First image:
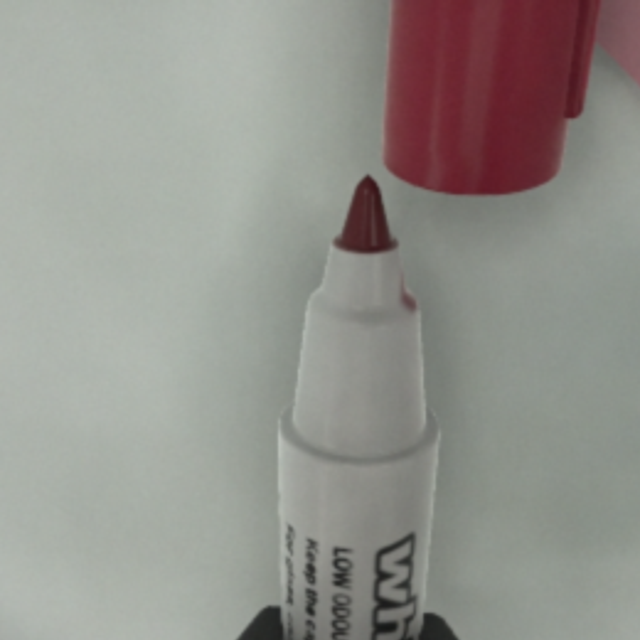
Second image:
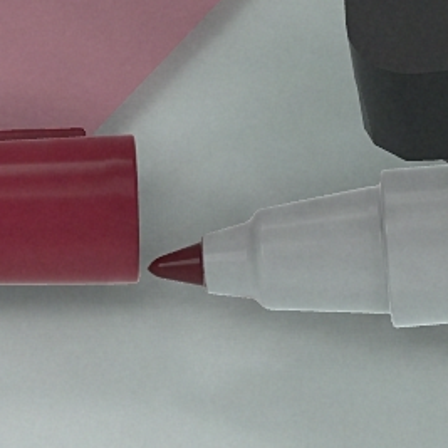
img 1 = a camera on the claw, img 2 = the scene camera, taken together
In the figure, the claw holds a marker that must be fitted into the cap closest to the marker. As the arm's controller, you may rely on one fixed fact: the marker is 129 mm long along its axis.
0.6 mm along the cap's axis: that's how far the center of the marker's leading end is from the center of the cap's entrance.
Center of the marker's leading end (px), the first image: [368, 173]
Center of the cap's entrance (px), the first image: [470, 160]
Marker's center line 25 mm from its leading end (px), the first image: [358, 420]
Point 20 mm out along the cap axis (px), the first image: [450, 355]
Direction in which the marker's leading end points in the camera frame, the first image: [0.00, -0.85, -0.53]
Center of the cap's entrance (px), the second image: [136, 208]
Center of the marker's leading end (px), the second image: [146, 268]
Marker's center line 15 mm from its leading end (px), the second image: [290, 257]
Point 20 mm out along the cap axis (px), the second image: [327, 203]
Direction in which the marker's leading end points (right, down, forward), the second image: [-1.00, 0.08, 0.04]
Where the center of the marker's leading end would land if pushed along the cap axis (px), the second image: [139, 269]
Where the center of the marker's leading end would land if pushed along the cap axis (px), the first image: [368, 166]

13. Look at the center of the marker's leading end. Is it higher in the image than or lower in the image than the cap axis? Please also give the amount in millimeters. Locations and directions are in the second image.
6.3 mm lower

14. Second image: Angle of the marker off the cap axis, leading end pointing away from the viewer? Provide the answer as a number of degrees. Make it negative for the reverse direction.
5

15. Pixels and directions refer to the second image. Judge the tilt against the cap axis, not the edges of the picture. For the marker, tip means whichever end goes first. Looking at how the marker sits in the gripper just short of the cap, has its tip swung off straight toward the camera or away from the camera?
Its tip has swung 5° away from the camera.

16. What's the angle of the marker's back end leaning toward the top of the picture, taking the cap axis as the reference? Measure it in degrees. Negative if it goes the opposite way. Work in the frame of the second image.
3

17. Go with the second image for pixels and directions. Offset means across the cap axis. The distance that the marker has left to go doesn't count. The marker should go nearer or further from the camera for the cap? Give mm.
Further, 6.5 mm.

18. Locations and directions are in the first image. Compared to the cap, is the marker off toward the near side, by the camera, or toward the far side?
Toward the near side, 2.1 mm.

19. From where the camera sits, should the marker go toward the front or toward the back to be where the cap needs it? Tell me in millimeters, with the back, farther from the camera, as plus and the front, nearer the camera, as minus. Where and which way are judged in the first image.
+2.1 mm

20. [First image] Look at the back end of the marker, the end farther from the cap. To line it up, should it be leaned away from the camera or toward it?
Away
